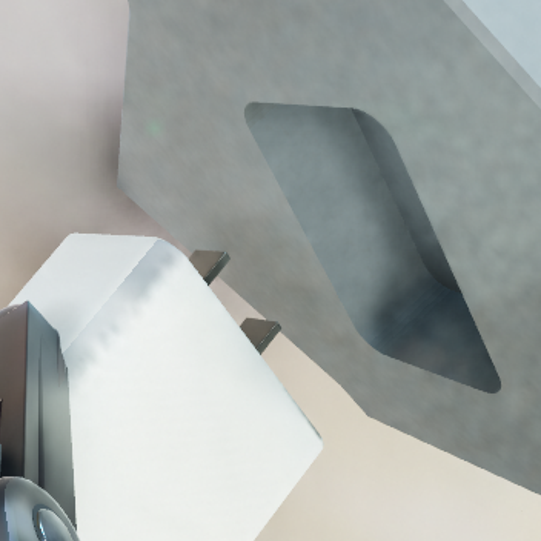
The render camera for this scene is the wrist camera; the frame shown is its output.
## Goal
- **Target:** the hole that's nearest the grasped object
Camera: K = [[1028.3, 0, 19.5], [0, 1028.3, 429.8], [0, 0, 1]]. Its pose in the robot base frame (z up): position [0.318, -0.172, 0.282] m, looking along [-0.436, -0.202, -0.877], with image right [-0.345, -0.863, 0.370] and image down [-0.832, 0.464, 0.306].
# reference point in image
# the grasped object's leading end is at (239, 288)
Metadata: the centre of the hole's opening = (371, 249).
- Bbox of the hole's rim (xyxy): [233, 99, 510, 402]
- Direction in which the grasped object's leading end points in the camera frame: [0.62, -0.76, 0.18]
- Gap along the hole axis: 9 mm
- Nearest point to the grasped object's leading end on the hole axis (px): (316, 299)
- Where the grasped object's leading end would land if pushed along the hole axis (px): (288, 244)
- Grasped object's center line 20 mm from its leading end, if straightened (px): (123, 391)
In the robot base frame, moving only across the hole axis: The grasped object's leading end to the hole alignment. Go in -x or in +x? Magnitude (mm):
+x, 3 mm
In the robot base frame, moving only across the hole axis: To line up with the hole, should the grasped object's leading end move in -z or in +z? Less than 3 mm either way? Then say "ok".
+z
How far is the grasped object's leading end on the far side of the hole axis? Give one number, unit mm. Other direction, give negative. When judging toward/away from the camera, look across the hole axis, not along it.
+16
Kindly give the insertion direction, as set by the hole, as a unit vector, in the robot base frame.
[0.26, -0.97, 0.00]
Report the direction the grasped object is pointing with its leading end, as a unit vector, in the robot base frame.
[0.34, -0.93, -0.16]
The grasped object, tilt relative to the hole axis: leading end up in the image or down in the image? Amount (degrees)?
Up, 9°
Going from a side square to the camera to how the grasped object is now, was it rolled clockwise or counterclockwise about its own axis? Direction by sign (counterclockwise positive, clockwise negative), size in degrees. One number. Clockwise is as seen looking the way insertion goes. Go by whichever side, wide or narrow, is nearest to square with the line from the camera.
-35
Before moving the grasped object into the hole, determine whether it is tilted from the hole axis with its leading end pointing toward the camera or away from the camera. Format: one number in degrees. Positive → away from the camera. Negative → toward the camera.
+5
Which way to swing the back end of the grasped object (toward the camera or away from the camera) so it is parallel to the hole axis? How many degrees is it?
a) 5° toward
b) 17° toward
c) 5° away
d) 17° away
c
